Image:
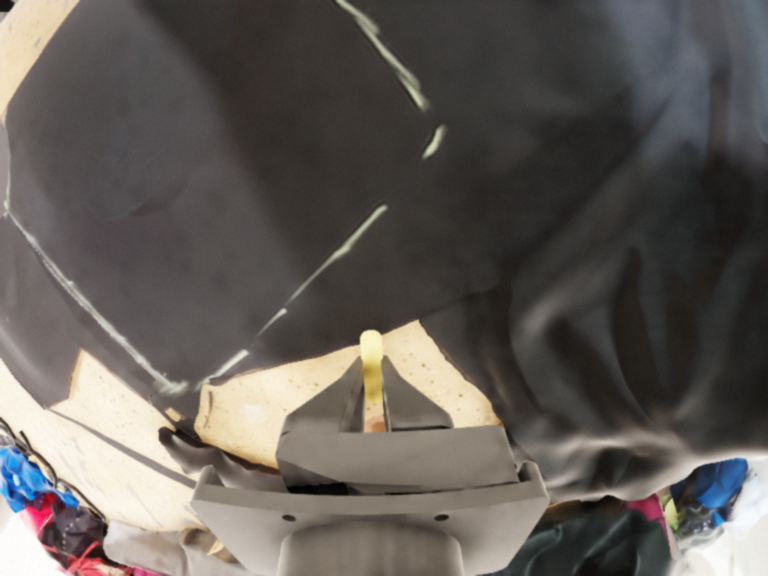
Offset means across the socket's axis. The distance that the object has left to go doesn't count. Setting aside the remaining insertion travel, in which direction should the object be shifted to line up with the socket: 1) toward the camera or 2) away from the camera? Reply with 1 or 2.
1
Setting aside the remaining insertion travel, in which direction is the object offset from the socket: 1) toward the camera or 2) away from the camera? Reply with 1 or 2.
2
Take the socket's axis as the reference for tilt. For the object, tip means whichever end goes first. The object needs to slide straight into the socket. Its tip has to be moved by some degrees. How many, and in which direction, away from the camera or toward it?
9 degrees, away from the camera.
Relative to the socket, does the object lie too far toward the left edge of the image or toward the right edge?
It lies too far toward the left edge.
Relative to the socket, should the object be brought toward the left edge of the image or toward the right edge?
It should be brought toward the right edge.
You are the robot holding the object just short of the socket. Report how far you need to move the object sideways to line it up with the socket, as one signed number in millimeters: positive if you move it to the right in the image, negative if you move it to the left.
+2.4 mm
